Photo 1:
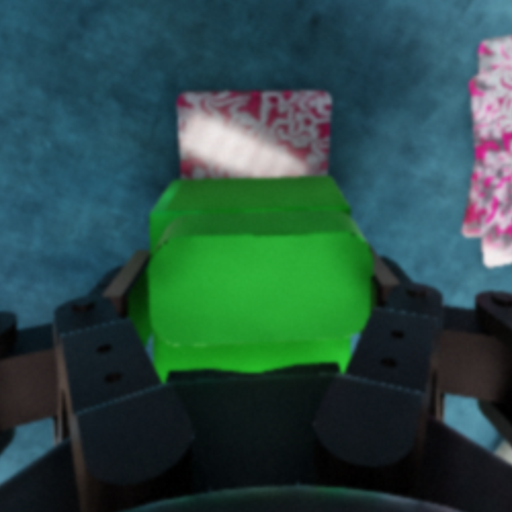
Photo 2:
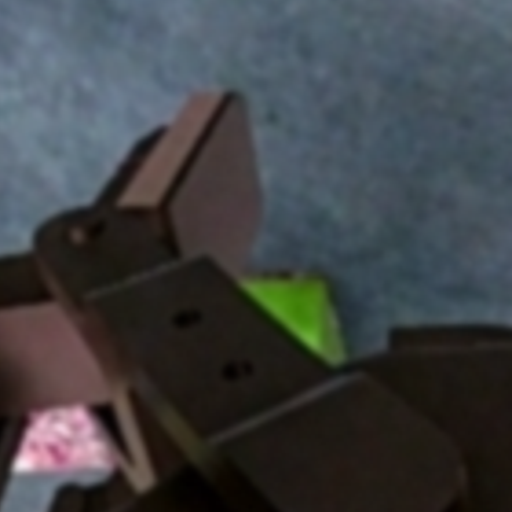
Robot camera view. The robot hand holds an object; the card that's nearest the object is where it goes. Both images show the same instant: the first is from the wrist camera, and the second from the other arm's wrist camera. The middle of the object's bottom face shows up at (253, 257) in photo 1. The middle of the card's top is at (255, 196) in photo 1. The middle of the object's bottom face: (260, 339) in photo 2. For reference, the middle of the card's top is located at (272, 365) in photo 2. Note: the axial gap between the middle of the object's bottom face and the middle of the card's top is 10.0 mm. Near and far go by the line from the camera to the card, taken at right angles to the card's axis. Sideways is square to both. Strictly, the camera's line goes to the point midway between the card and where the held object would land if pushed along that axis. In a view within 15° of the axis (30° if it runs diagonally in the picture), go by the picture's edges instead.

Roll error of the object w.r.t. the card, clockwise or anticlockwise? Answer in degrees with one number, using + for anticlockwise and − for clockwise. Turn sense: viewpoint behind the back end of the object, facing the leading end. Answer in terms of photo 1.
+1
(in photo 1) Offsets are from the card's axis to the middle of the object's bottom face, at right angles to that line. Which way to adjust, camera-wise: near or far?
Near.
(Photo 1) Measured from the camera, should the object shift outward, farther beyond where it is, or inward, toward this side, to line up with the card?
Inward
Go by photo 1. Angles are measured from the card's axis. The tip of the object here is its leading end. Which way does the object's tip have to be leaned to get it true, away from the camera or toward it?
Toward
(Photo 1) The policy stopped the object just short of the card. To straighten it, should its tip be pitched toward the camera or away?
Its tip should be pitched toward the camera.
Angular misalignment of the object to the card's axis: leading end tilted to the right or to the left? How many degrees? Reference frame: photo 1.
Right, 1°
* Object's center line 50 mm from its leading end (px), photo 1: (252, 339)
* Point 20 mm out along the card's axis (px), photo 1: (256, 226)
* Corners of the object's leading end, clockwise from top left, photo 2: (159, 282), (324, 279), (355, 388), (205, 390)
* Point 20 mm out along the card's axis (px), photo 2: (263, 397)
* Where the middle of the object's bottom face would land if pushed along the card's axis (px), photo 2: (265, 323)
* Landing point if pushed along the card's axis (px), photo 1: (253, 241)
